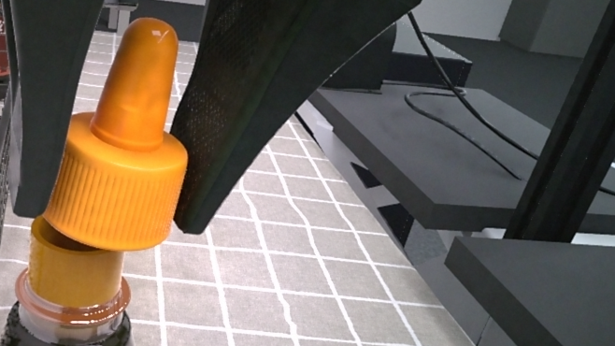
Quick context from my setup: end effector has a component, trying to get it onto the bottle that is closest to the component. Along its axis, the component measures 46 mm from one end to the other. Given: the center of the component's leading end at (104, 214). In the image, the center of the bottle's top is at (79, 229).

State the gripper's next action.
Tilt the component's tail end 7° left, pivoting on its lower end. Move the component 5.8 mm left and 13.2 mm away from the camera. Then slide it straight on.
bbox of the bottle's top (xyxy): [30, 206, 126, 255]
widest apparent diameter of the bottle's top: 96 px
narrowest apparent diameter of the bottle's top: 48 px
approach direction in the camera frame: [-0.13, 0.87, 0.48]
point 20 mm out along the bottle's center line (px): (86, 159)
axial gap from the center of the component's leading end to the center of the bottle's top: 12.5 mm
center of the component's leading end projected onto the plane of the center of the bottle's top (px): (99, 259)
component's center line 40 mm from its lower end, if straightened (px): (124, 44)
